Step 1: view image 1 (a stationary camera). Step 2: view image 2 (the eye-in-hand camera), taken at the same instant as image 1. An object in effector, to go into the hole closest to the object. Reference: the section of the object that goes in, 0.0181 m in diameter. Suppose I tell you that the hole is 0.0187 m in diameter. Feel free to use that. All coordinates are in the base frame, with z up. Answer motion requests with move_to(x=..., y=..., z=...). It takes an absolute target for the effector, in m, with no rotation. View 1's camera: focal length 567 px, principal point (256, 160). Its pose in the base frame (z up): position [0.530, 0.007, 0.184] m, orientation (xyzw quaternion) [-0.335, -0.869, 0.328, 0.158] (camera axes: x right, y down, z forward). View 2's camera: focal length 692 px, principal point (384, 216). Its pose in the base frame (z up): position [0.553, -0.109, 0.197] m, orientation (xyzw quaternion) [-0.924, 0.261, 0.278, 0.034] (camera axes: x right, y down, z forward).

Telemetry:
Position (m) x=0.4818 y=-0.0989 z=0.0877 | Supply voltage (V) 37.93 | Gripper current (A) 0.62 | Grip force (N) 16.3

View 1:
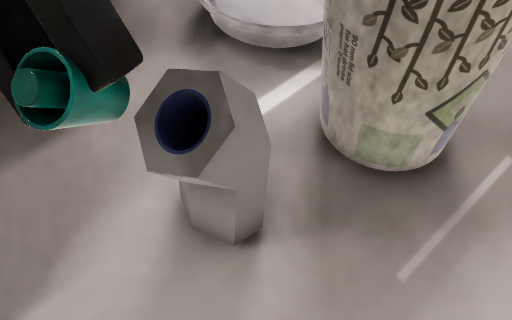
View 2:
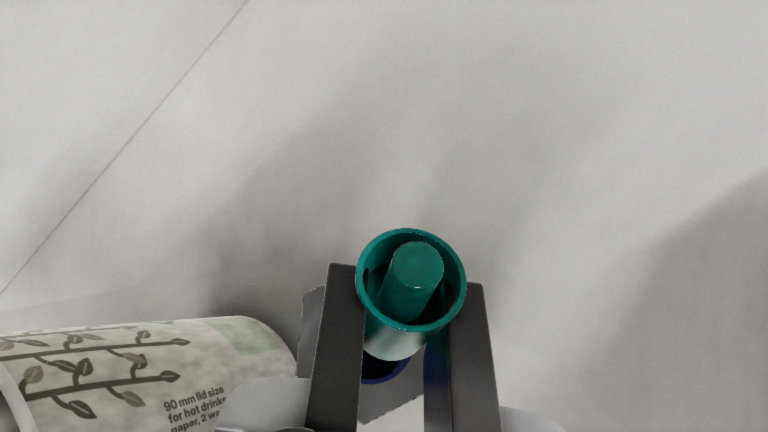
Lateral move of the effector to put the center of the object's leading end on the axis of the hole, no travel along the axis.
move_to(x=0.4807, y=-0.0977, z=0.0887)

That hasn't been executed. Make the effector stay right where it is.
move_to(x=0.4818, y=-0.0989, z=0.0877)
